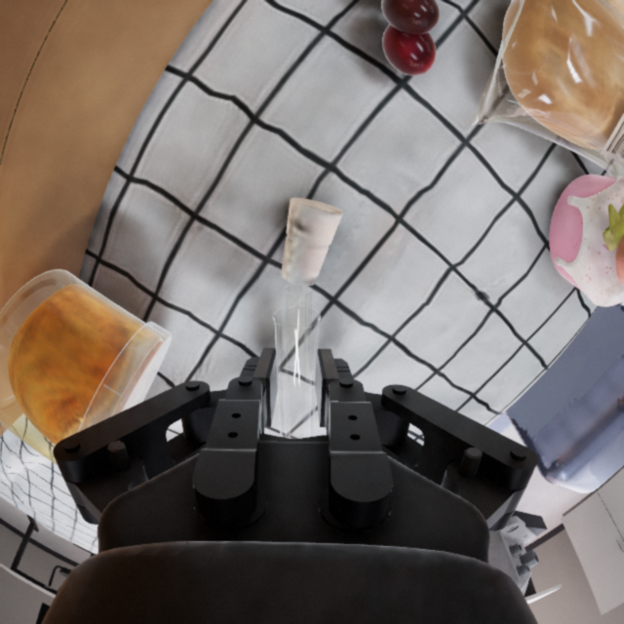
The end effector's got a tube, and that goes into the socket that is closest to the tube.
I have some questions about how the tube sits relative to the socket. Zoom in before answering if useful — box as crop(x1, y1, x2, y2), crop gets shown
crop(220, 260, 350, 390)
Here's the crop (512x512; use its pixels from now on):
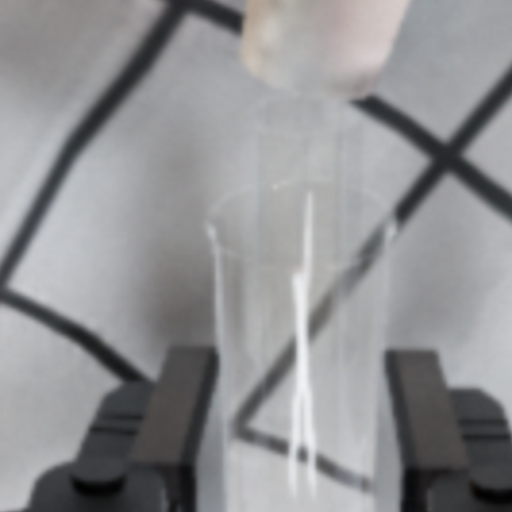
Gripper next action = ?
Tilt the tube's tail end 13° left, pivoting on its leading end. Shift the tube 0.5 mm left and 2.8 mm away from the camera. Then push it straight in.
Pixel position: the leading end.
(302, 114)
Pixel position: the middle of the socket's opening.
(307, 71)
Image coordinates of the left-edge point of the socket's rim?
(246, 56)
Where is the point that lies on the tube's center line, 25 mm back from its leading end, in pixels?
(301, 316)
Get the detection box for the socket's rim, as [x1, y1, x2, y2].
[246, 46, 367, 98]
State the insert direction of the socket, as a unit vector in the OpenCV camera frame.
[0.24, -0.87, -0.44]
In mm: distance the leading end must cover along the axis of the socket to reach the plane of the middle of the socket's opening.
3.7 mm
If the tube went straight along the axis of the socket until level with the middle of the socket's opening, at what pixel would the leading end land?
(310, 82)
